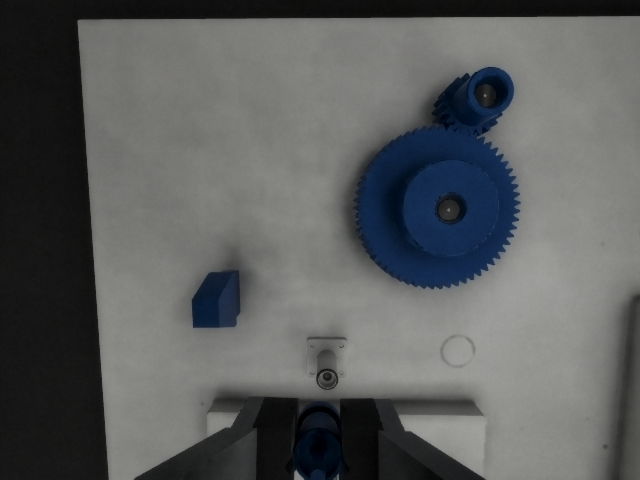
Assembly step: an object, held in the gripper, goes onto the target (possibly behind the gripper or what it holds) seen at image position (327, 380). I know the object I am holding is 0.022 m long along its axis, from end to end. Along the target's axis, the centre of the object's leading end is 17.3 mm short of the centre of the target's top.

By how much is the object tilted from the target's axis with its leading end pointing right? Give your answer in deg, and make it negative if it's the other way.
1
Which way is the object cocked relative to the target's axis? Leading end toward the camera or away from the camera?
away
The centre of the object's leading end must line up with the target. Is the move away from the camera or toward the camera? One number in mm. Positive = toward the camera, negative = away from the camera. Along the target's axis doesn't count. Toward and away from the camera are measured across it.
4.0
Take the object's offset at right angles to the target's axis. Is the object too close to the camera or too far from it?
Too far
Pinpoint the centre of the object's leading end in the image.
[319, 424]
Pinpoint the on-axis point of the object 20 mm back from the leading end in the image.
[317, 469]
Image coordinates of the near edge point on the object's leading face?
[319, 399]
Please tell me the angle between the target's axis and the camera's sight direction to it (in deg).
32°
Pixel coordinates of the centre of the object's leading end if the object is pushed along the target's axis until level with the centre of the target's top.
[320, 389]
